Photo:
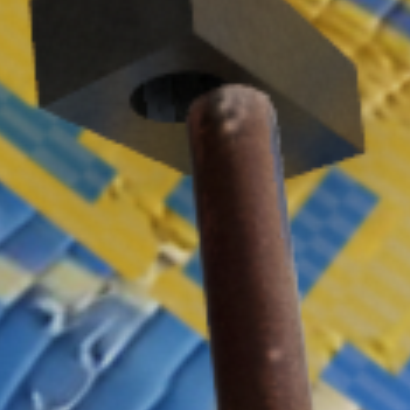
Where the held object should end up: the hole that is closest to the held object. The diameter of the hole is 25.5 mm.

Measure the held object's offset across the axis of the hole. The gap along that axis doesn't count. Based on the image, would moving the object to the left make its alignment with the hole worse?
No

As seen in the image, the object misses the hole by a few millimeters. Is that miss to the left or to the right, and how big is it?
To the right, 11.3 mm

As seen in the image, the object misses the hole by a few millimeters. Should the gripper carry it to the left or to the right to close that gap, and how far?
To the left, 11.3 mm

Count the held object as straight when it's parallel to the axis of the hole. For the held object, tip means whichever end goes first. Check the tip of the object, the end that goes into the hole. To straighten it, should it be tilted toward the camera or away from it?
Toward the camera

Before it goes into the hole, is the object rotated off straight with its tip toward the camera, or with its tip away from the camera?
It's rotated with its tip away from the camera.
